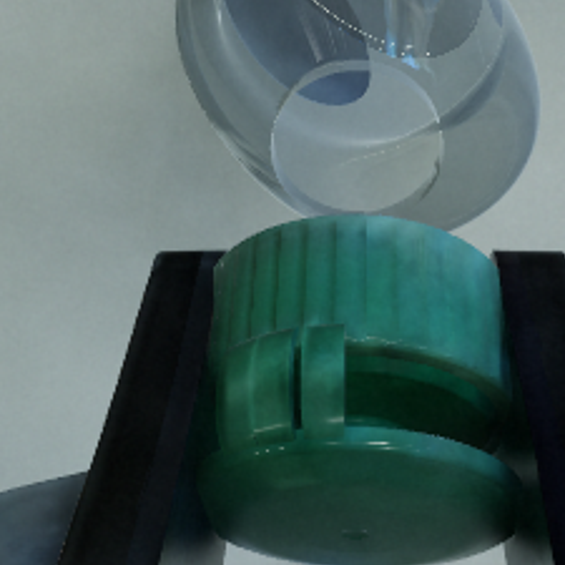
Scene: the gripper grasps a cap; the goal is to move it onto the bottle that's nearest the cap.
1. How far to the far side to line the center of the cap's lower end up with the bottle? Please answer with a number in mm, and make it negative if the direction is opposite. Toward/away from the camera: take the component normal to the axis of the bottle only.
-0.1
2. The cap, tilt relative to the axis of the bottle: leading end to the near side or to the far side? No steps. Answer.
near side
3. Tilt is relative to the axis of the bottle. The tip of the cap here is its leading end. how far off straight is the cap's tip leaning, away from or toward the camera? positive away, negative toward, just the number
-24°
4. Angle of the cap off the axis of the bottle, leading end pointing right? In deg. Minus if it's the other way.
-1
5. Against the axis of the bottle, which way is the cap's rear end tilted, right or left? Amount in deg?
right, 1 degree
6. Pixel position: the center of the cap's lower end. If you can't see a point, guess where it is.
[354, 301]
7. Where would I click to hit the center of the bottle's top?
[356, 137]
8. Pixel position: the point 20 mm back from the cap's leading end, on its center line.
[355, 509]
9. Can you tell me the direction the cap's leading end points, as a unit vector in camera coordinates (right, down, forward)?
[0.06, -0.72, 0.69]
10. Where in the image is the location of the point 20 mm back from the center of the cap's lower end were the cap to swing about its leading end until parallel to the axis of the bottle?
[352, 448]
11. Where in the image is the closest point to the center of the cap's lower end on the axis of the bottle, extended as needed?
[352, 300]
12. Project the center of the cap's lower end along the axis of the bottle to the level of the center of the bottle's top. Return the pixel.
[357, 138]
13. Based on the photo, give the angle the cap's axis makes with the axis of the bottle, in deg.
24 degrees
